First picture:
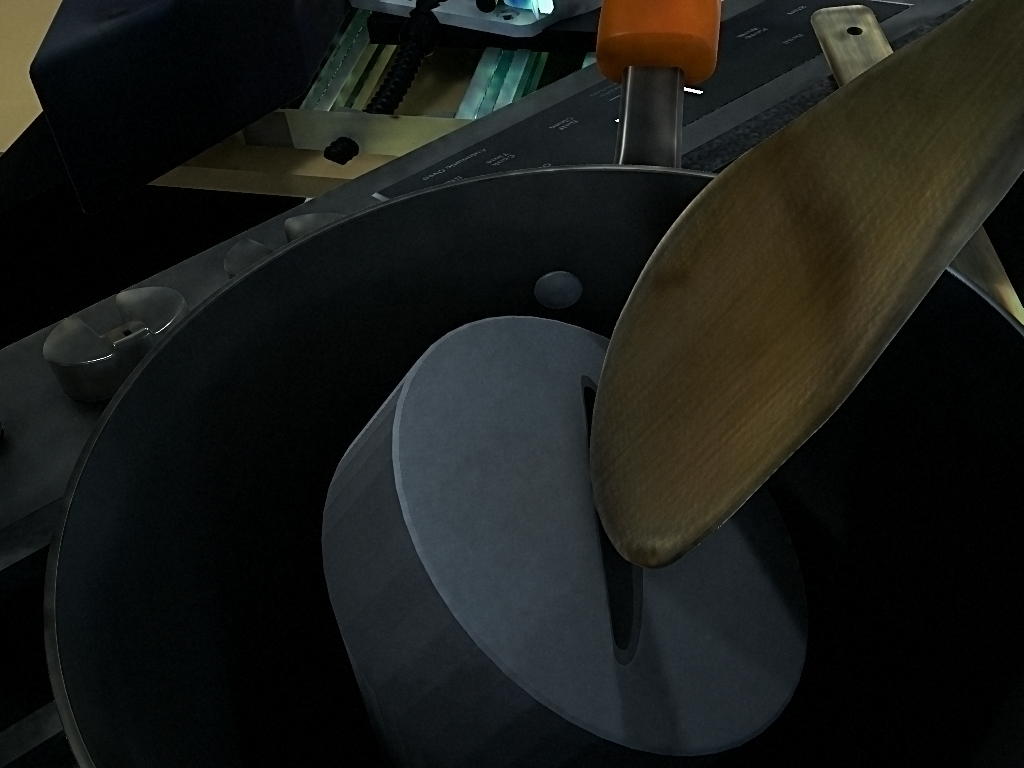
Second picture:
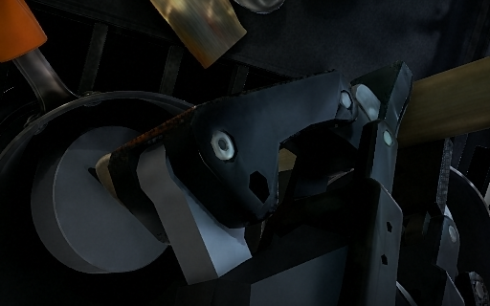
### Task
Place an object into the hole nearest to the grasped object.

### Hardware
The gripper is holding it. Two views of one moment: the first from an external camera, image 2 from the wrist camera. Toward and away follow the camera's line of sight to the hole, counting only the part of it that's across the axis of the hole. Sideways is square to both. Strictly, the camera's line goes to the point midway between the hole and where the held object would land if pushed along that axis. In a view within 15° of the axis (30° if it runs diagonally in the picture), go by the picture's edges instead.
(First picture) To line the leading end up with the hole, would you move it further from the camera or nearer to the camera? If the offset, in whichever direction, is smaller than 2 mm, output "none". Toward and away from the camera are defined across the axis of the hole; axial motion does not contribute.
none
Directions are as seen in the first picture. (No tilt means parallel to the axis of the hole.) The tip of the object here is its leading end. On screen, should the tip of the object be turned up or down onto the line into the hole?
up
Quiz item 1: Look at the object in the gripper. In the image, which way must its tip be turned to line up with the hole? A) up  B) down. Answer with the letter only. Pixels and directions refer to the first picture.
A
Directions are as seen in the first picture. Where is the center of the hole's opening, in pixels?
(616,510)
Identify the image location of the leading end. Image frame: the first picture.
(601,490)
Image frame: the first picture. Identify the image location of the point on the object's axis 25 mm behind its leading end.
(677,409)
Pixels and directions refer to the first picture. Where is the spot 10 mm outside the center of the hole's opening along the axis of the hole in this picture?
(648,483)
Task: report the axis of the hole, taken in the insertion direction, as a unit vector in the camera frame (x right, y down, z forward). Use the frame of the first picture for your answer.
[-0.52, 0.58, 0.63]
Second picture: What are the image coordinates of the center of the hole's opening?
(123,196)
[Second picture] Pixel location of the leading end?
(117,197)
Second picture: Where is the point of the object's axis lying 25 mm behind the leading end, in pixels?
(138,191)
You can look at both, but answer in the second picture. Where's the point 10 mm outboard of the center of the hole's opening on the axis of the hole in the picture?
(132,194)
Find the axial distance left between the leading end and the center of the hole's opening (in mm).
0.6
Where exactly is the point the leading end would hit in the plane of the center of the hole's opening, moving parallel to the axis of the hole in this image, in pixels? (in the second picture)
(117,197)
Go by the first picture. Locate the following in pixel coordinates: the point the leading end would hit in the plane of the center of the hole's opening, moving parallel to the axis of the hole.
(600,492)
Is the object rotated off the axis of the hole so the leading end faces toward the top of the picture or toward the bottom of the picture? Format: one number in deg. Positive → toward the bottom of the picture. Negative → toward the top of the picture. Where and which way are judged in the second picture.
1
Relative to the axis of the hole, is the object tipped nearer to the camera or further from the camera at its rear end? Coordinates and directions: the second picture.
nearer
